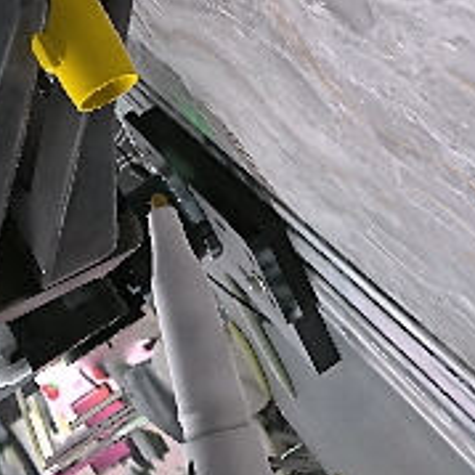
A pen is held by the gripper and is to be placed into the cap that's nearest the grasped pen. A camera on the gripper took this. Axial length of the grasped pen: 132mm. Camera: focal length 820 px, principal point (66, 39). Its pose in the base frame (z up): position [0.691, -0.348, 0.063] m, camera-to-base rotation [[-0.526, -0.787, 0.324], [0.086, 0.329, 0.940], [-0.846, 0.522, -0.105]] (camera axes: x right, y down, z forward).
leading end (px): (156, 193)
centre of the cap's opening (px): (109, 92)
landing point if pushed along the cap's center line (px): (98, 91)
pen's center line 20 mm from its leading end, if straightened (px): (229, 321)

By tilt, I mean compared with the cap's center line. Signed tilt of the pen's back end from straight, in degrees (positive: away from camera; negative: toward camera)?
-11°

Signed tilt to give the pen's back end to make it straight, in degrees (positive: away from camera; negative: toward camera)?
+11°

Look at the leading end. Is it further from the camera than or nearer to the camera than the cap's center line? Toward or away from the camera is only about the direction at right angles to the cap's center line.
nearer

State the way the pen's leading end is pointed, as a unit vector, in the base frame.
[0.93, 0.18, -0.33]

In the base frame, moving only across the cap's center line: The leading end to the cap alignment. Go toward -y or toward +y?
+y

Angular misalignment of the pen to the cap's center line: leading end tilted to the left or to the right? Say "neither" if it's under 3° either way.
right

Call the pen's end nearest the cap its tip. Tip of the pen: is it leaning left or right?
Right.

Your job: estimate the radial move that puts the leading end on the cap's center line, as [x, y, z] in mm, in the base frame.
[-0.2, 3.2, -1.6]
